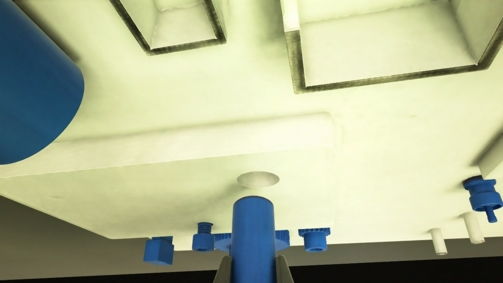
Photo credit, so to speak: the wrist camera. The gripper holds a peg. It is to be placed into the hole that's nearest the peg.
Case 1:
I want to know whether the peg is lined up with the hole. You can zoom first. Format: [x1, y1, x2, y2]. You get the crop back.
[170, 73, 380, 283]
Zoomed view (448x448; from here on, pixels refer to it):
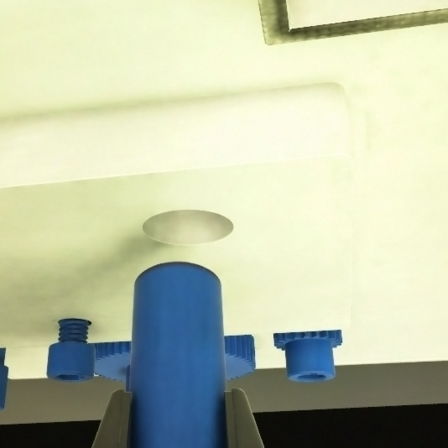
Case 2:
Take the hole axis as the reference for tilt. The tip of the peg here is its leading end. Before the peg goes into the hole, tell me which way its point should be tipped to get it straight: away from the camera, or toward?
Toward
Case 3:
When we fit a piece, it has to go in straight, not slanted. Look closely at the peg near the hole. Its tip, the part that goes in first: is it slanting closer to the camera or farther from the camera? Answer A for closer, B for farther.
B
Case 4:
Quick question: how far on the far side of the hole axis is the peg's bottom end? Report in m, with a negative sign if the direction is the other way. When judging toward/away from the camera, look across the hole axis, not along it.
-0.003
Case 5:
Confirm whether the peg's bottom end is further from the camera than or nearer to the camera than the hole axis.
nearer
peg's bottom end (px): (177,285)
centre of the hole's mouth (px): (187,229)
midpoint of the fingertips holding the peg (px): (183,416)
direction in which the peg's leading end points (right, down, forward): [0.00, -0.71, 0.71]
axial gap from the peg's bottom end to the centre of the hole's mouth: 0.012 m
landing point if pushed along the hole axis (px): (177,222)
